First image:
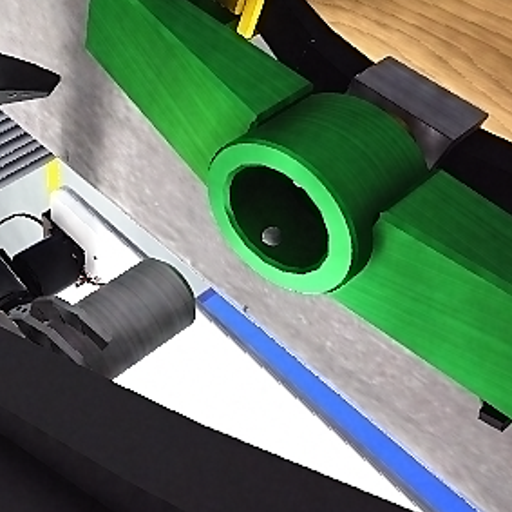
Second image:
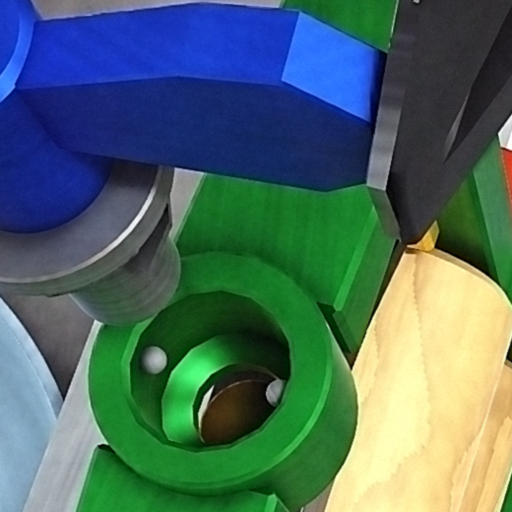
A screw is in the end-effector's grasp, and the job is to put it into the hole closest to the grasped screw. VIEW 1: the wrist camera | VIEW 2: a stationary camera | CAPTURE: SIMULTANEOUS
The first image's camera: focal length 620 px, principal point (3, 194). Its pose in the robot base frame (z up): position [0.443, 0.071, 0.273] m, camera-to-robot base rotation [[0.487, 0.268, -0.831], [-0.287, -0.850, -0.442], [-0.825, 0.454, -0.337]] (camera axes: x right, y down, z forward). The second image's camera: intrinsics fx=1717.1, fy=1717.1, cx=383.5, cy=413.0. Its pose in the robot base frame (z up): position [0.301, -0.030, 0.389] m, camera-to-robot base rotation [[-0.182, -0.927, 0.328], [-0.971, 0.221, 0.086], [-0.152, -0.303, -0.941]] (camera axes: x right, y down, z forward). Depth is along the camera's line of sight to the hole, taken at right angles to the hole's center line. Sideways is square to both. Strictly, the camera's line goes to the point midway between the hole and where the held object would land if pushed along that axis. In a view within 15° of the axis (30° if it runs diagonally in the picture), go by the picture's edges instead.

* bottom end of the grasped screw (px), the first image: (173, 286)
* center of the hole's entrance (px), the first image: (272, 219)
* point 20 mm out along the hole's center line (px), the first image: (187, 277)
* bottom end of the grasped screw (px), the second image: (129, 277)
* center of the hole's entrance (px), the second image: (208, 366)
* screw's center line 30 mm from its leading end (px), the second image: (35, 157)
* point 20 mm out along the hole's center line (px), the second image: (162, 305)
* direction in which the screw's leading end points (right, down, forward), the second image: [0.14, 0.28, 0.95]
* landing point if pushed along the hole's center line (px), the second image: (189, 354)
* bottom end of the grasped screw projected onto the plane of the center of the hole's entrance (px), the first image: (281, 212)
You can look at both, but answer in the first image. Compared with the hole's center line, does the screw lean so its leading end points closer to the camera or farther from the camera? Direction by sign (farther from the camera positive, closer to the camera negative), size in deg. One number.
-1
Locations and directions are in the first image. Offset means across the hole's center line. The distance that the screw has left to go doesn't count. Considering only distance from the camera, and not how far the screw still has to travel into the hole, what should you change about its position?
Move it farther from the camera
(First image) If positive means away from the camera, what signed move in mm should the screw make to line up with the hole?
+3 mm
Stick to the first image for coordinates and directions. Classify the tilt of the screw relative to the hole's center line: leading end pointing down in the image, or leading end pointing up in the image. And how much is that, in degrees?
down, 1°
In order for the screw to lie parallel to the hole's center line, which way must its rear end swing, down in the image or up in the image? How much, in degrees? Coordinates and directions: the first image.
down, 1°
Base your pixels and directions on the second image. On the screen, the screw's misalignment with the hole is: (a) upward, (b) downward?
(a) upward
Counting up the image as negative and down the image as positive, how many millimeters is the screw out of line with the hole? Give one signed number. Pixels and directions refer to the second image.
-2 mm
